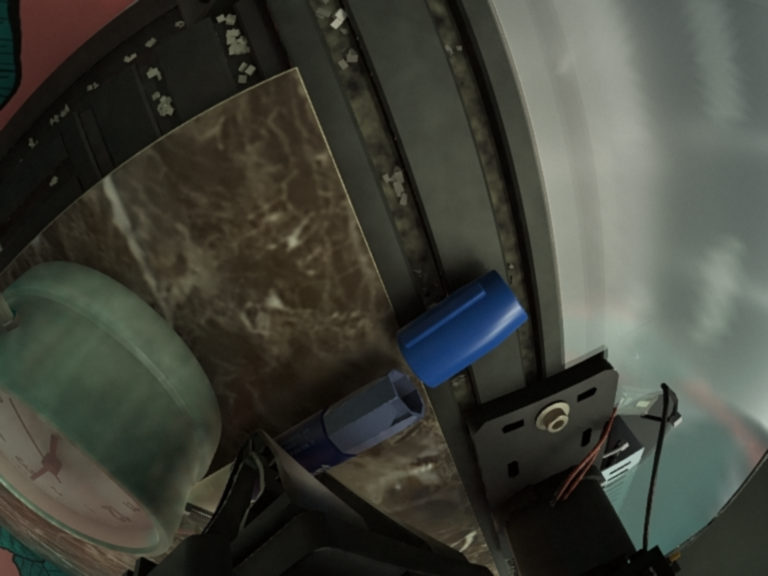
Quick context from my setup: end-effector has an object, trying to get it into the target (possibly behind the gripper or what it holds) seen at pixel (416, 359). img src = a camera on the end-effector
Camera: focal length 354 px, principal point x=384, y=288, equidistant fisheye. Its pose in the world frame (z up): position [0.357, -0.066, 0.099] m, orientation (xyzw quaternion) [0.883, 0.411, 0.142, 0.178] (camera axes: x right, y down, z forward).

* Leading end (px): x=407, y=392
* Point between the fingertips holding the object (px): x=278, y=456
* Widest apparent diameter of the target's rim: 62 px
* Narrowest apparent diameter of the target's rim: 17 px
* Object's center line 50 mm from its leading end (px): x=298, y=453
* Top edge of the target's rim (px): x=399, y=333
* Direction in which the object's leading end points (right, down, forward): [0.77, -0.58, -0.26]
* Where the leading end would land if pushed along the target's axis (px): x=427, y=380

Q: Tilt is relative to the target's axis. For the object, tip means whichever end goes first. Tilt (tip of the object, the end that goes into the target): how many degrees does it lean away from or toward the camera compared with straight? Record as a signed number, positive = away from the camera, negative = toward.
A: -2°

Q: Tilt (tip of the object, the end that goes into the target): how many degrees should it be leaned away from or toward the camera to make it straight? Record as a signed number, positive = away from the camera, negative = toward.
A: 2°

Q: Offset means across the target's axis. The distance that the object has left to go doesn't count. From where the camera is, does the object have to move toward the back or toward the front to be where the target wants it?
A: back

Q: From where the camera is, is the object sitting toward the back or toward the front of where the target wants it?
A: front

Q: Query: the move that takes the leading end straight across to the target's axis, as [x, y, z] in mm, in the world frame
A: [-4.0, 0.3, -6.4]

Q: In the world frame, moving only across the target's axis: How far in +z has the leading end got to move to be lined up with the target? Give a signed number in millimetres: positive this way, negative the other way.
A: -6.4

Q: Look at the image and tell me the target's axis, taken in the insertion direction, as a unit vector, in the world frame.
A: [0.00, 1.00, 0.04]

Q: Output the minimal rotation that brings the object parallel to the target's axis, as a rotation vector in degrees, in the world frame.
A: [-1, 0, -1]
